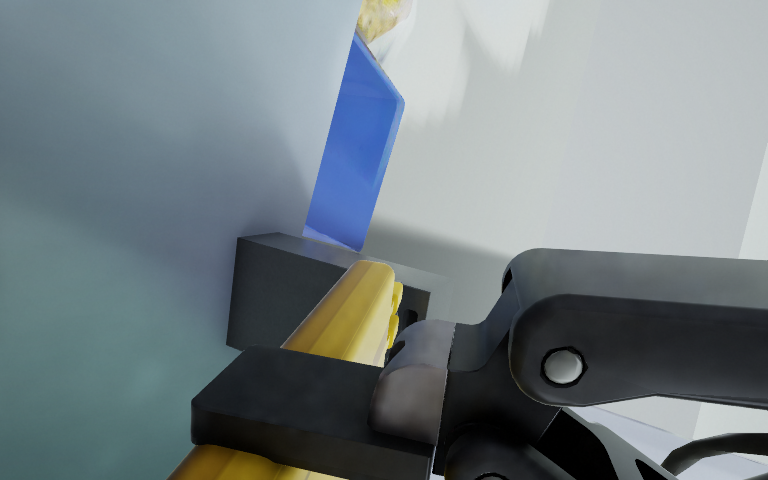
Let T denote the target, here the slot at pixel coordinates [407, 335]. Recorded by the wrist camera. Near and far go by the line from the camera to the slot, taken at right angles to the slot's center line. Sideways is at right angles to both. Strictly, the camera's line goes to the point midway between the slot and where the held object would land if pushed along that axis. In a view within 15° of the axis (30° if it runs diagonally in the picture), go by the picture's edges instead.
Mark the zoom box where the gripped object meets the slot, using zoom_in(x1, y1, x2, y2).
zoom_in(270, 190, 500, 420)
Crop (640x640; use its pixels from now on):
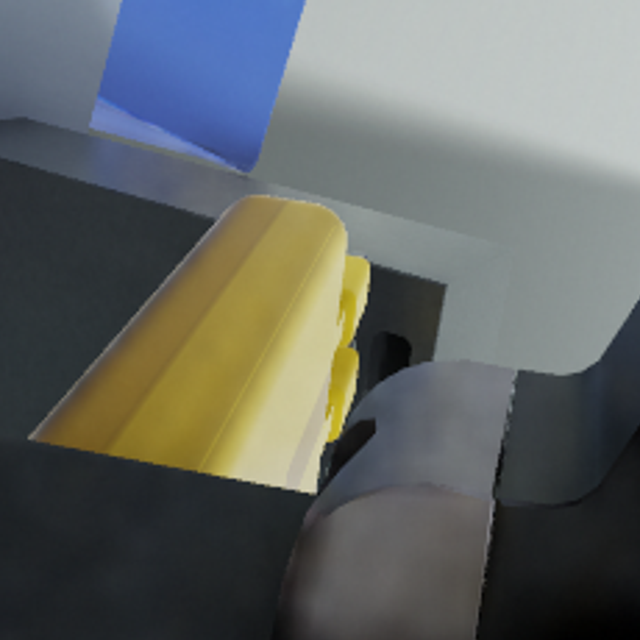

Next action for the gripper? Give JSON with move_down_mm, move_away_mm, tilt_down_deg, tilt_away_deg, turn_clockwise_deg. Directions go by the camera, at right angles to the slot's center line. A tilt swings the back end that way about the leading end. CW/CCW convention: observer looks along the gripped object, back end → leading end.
{"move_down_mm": 16.4, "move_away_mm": 10.4, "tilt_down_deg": -14, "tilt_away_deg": 10, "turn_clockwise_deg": 2}
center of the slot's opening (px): (381, 404)
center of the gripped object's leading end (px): (352, 313)
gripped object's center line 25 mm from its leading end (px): (329, 366)
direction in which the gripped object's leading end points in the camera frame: [0.17, -0.21, 0.96]
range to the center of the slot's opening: 25.5 cm
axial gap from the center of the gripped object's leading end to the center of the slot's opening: 11.5 mm
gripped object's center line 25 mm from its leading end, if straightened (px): (287, 346)
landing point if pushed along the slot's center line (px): (378, 299)
